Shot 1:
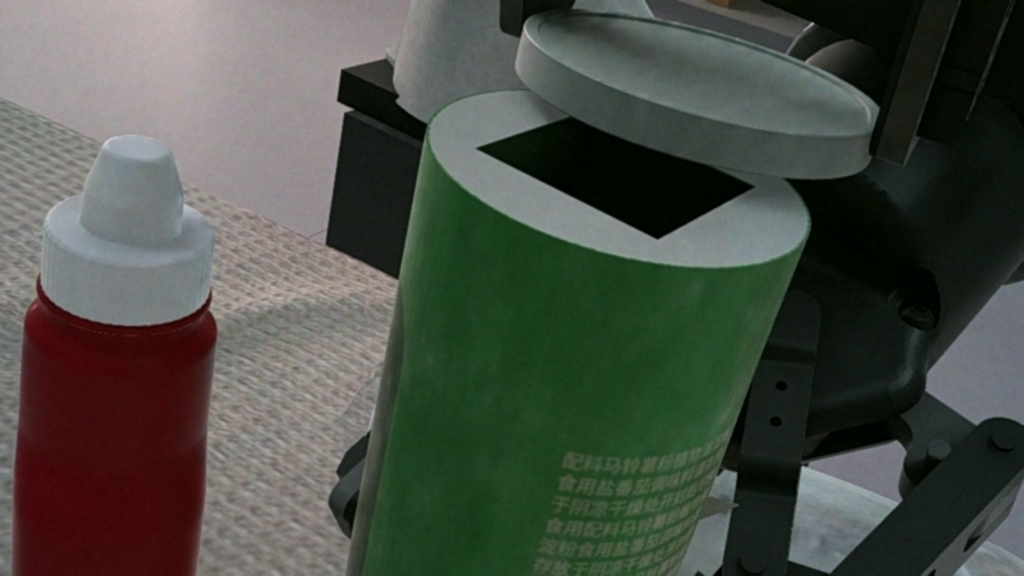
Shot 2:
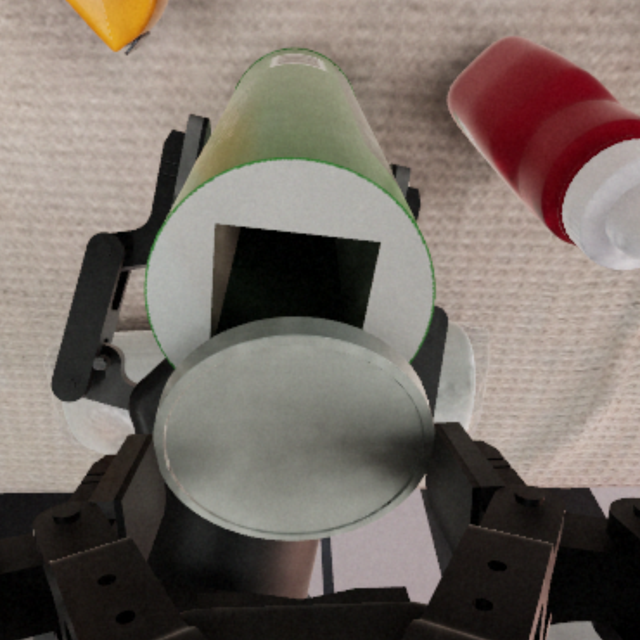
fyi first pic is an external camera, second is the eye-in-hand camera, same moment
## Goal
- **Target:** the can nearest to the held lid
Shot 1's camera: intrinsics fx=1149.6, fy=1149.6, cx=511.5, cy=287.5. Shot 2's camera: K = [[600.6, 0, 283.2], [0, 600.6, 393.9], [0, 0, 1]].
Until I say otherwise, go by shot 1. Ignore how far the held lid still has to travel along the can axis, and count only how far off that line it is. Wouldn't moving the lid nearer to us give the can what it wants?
Yes
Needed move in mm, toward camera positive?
32.6 mm
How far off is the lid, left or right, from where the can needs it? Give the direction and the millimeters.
9.2 mm right
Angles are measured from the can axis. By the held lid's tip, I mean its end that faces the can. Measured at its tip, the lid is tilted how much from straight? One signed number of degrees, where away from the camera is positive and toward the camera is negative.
-3.0°
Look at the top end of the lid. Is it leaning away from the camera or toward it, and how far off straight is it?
Away from the camera, 3.0 degrees
